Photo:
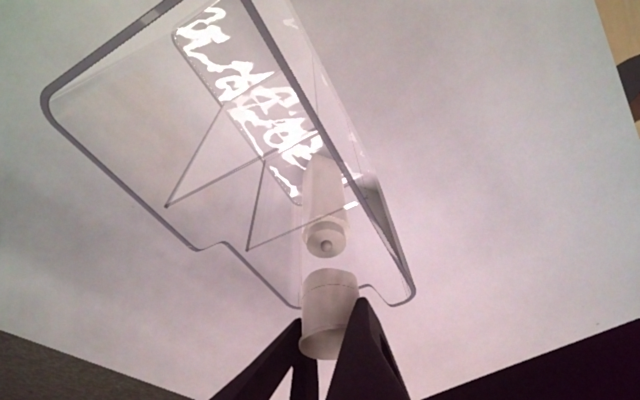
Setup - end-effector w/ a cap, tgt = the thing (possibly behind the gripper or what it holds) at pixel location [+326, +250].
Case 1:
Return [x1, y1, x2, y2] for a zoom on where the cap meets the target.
[250, 230, 400, 380]
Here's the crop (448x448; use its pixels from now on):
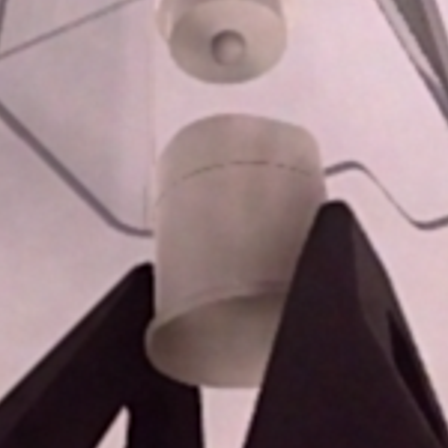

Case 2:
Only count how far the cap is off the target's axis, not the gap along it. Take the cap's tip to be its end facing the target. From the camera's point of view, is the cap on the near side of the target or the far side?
The far side.

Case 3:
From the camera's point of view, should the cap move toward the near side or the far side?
Toward the near side.

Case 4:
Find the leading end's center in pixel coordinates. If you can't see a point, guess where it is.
(236, 162)

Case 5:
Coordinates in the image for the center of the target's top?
(229, 60)

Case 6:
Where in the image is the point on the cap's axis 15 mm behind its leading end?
(246, 260)

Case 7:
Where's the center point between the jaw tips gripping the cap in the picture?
(256, 264)

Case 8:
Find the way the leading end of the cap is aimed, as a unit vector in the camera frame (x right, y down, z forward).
[-0.06, -0.67, 0.74]

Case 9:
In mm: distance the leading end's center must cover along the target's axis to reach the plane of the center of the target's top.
17.8 mm

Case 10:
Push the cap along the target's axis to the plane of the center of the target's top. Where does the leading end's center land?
(229, 72)
